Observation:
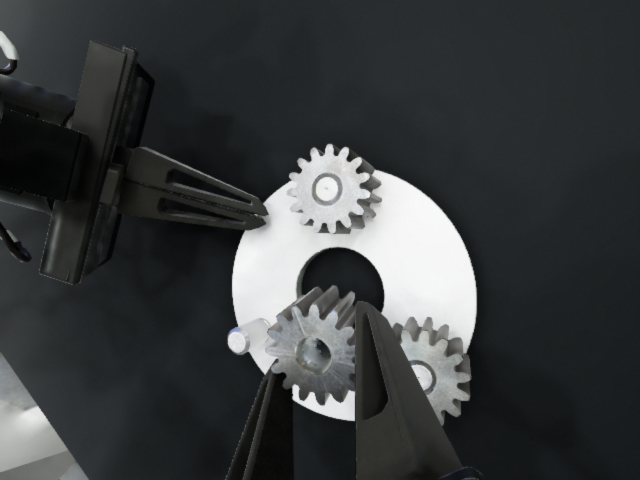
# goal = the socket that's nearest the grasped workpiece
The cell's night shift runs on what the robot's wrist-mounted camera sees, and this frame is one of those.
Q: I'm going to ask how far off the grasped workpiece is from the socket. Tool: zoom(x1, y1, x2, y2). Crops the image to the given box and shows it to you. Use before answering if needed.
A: zoom(220, 190, 480, 450)
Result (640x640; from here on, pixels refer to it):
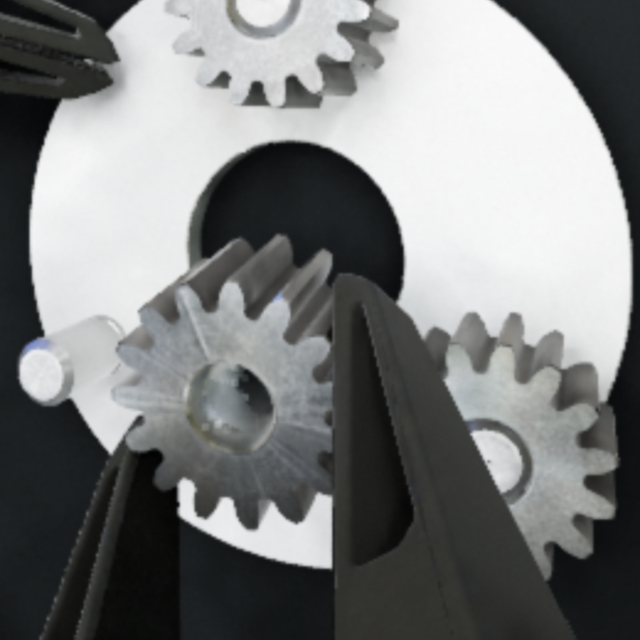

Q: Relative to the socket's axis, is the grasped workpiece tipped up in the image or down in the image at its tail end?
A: down

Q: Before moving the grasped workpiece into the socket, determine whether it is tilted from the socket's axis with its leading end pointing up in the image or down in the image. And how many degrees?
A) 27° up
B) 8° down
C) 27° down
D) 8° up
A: D

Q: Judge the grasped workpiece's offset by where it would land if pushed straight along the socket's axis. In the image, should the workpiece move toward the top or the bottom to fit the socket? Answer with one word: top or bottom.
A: top

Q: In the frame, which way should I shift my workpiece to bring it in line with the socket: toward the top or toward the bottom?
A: top

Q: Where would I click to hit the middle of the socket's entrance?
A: (290, 255)

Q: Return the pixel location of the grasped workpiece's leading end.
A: (278, 343)

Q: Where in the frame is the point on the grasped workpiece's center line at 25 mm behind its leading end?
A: (231, 404)

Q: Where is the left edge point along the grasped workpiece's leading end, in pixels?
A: (175, 333)

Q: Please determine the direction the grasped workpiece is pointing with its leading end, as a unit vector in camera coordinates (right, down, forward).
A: [0.34, -0.15, 0.93]

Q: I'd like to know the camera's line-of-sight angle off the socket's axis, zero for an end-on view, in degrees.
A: 21°

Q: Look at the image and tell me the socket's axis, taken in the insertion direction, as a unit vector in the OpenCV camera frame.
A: [0.37, -0.02, 0.93]

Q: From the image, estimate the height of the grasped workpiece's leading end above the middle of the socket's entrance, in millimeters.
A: 27 mm

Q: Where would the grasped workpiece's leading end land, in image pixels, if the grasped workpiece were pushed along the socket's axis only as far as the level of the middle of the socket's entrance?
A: (319, 312)
